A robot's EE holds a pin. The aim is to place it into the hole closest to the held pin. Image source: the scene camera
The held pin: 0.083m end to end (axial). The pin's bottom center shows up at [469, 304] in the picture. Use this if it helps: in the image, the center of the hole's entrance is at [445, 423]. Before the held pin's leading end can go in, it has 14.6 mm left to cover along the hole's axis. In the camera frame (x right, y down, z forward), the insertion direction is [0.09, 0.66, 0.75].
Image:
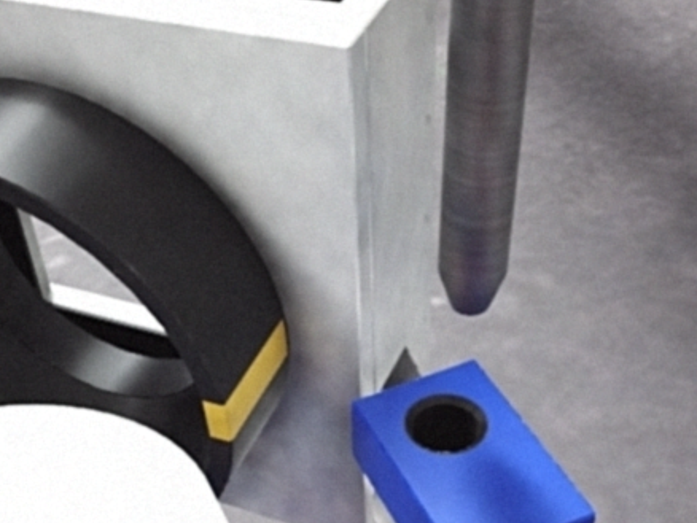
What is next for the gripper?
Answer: Move the pin 2 mm left and 4 mm to the near side. Then guide it straight in.
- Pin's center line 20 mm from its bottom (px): [482, 140]
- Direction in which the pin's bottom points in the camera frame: [0.09, 0.66, 0.75]
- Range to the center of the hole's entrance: 13.3 cm
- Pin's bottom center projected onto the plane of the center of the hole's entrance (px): [461, 400]
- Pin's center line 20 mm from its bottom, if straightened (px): [483, 140]
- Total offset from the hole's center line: 4 mm
